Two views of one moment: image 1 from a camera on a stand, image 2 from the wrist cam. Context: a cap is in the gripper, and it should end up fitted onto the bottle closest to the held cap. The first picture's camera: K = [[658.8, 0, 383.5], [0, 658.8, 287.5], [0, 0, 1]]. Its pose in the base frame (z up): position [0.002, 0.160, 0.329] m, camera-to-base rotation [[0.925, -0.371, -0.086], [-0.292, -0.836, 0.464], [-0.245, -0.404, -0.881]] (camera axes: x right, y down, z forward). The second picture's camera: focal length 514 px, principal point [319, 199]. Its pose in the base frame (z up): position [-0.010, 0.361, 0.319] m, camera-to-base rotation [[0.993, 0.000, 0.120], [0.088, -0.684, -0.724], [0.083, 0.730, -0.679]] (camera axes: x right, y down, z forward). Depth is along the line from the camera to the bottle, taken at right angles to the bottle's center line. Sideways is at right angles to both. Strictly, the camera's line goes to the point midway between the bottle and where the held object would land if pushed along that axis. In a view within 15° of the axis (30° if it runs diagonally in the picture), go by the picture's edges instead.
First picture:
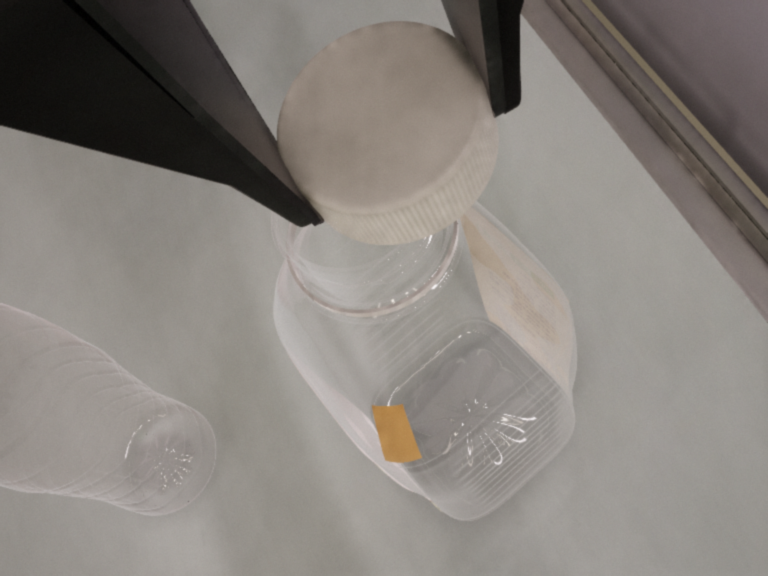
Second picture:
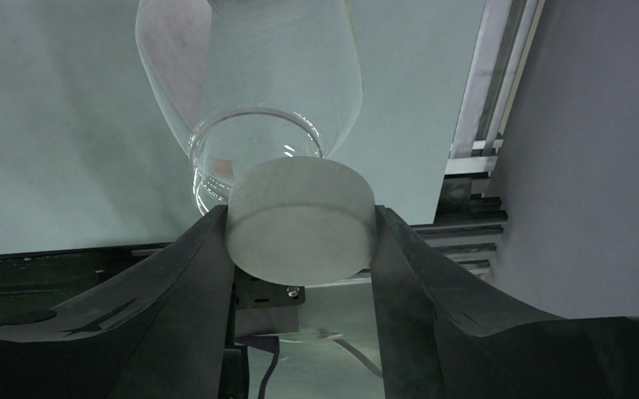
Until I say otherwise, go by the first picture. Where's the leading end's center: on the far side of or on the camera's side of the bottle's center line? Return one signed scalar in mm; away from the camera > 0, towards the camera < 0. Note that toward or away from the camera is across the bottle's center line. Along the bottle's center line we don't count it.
1.9

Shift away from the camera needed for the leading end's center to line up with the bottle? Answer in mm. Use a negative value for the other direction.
-1.9

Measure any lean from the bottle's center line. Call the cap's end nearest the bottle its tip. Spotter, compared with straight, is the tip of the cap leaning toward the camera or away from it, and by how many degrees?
Away from the camera, 5°

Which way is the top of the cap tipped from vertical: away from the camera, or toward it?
toward

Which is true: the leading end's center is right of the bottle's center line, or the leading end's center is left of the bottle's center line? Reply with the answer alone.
right

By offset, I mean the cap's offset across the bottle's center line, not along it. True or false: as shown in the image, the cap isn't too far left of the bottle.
True

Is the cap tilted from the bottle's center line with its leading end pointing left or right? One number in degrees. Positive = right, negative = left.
4

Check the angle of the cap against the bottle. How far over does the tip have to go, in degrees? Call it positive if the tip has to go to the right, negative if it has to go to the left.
-4°

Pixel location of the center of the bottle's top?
[350, 196]

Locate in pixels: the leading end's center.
[397, 151]

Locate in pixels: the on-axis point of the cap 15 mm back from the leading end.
[376, 113]

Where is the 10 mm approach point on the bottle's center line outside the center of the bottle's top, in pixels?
[336, 171]

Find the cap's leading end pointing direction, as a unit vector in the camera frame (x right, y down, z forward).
[0.29, 0.30, 0.91]

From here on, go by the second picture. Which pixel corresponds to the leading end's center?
[302, 205]

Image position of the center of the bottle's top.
[257, 199]

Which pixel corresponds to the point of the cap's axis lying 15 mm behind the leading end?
[301, 247]

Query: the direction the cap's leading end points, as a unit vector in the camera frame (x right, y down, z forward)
[0.00, -0.78, 0.62]

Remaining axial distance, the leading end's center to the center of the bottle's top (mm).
4.8 mm

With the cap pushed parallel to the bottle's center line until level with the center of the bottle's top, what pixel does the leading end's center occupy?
[301, 193]

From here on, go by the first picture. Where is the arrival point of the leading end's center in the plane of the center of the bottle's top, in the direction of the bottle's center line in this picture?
[402, 164]

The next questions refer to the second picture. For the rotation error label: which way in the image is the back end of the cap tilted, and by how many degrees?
Left, 4°

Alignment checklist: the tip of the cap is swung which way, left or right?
right
